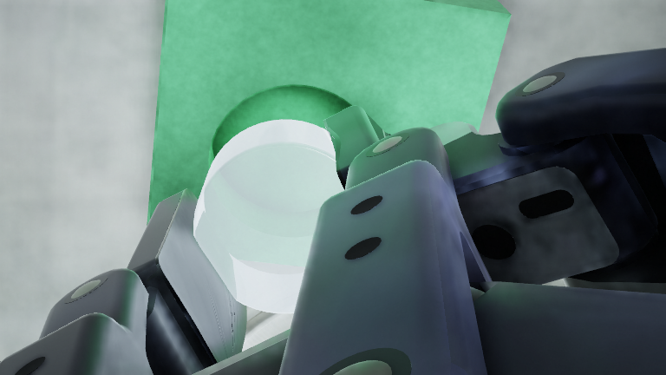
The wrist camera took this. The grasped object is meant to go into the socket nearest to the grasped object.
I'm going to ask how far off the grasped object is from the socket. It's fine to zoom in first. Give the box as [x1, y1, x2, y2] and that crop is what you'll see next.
[160, 10, 490, 340]
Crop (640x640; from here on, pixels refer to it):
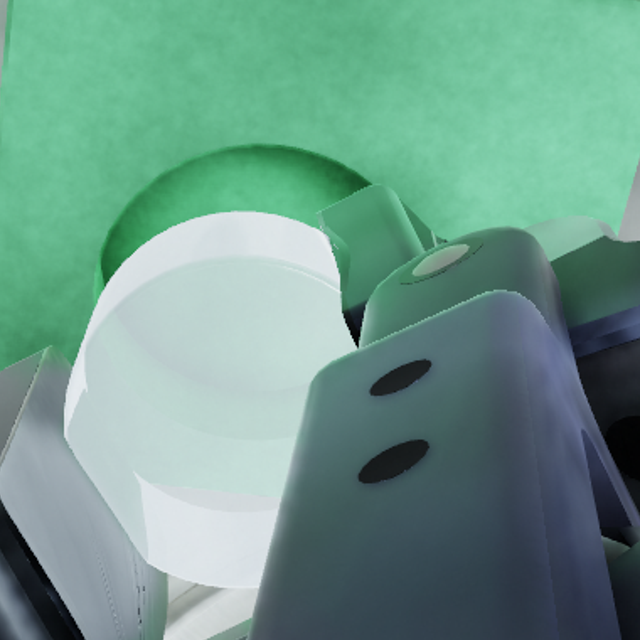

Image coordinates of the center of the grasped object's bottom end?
(243, 366)

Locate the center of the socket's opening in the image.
(259, 299)

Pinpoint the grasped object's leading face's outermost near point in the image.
(235, 211)

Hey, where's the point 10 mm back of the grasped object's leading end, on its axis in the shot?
(242, 399)

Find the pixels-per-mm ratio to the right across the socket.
9.8

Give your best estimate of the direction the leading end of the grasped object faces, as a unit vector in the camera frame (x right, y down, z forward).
[-0.06, -0.28, 0.96]

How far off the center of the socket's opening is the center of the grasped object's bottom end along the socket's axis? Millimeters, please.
15 mm

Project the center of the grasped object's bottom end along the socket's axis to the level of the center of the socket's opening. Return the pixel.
(240, 298)

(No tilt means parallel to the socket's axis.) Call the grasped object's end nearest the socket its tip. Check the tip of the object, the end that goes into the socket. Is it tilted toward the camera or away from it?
Away from it

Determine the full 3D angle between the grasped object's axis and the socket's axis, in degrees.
11.4
